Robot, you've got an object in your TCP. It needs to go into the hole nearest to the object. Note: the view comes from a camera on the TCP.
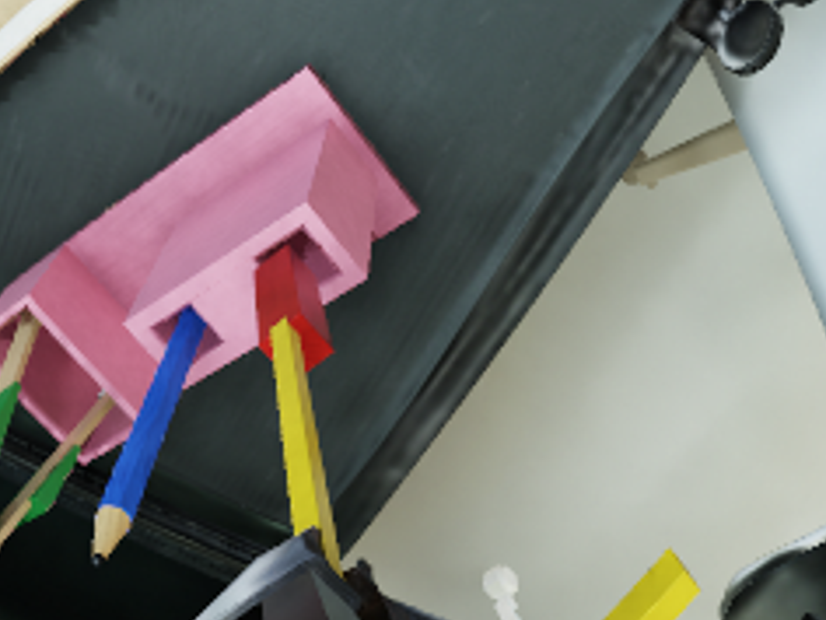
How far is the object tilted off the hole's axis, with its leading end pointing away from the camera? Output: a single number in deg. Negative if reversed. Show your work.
Leading end at (284, 273)
50 mm back along its center line: (294, 334)
If it were straight, that would be at (261, 356)
The difference has a component of 26.8 px towards the camera
At about 2.93 px/mm, that's 26.8 / 2.93 = 9.1 mm
Its back end leans asin(9.1 / 50) = 10° that way, so its leading end points away from the camera
So: 10

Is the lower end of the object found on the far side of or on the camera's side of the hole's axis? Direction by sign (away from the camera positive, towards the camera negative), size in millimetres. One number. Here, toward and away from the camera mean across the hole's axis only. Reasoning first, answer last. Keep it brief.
Leading end at (284, 273), hole at (297, 266)
Gap along the axis ≈ 4.6 mm
Pushed straight in, it lands at (286, 267)
Its miss has a component of 3.6 px away from the camera
Scale that way ≈ 2.61 px/mm
Offset = 3.6 / 2.61 = 1.4 mm
So: 1.4

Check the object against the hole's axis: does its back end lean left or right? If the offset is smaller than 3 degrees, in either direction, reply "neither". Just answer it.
Right

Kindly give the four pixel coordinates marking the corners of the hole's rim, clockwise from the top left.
(251, 258), (302, 225), (342, 274), (291, 305)

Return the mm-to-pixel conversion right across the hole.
3.0
